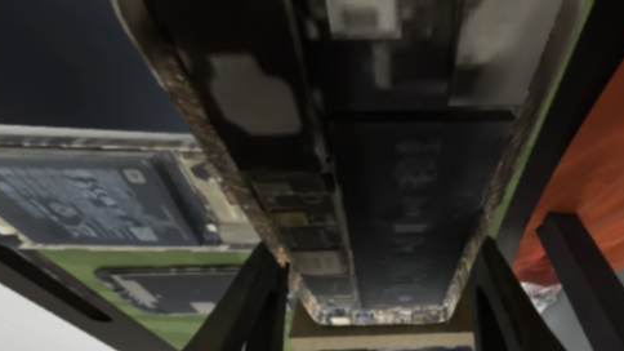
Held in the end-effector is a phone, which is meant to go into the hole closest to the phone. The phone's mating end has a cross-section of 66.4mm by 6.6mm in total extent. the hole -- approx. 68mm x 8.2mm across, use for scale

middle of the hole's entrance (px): [383, 318]
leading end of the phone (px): [383, 318]
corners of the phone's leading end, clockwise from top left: [328, 314], [438, 311], [439, 323], [327, 326]
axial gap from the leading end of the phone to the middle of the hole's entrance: 2.4 mm
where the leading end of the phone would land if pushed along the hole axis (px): [383, 321]
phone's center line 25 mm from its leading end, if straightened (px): [381, 292]
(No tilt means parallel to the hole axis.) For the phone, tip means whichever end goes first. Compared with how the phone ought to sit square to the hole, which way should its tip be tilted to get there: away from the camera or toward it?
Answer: Toward it
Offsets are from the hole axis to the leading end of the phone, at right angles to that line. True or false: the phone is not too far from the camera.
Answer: True
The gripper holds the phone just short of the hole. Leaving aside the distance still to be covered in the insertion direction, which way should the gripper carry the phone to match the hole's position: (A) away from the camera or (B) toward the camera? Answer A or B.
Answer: A
